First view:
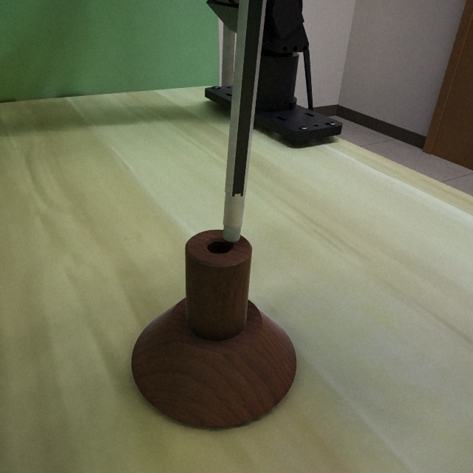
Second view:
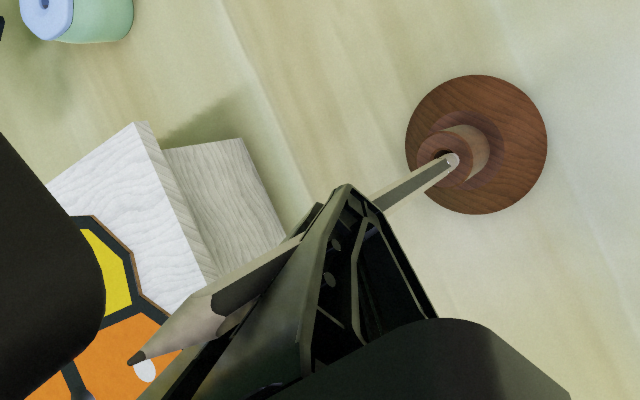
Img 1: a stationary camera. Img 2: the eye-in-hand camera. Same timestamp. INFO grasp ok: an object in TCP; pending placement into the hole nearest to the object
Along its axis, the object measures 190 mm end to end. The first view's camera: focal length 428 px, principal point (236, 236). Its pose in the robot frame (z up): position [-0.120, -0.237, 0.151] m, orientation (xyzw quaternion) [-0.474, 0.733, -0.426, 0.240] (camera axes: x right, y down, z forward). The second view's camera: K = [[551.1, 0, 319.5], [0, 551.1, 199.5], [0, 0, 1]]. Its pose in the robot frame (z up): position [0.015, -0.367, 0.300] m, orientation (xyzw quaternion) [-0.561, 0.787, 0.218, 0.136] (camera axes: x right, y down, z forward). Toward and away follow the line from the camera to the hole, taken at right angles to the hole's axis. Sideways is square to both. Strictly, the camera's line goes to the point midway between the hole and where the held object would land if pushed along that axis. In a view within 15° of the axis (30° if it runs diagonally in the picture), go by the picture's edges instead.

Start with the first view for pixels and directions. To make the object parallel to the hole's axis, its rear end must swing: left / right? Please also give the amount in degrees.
left, 2 deg

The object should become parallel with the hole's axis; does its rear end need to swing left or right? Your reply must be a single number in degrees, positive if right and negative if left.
-2
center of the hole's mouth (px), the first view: (218, 245)
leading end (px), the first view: (231, 238)
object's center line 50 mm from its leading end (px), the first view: (243, 108)
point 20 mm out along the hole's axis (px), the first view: (220, 198)
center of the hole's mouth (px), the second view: (442, 160)
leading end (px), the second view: (452, 160)
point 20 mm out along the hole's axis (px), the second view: (430, 166)
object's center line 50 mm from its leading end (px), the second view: (420, 179)
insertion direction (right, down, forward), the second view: [0.46, -0.19, 0.87]
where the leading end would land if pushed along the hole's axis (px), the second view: (453, 159)
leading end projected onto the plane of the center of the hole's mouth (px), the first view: (231, 244)

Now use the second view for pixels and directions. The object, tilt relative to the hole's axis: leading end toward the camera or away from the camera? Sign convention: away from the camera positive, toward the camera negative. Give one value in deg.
1
